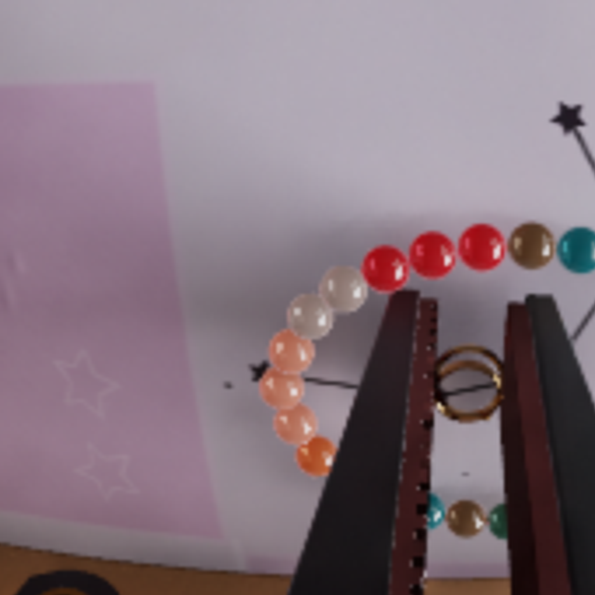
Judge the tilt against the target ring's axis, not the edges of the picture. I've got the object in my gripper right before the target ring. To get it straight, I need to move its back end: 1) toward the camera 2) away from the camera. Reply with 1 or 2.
2

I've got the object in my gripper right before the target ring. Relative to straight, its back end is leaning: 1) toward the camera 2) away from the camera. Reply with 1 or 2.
1

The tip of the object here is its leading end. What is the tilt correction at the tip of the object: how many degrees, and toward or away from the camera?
22° toward the camera

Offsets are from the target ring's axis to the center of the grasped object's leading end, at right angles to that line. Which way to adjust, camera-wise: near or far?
Far.

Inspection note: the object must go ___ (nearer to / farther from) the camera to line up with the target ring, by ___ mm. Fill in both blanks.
Farther from, 6.5 mm
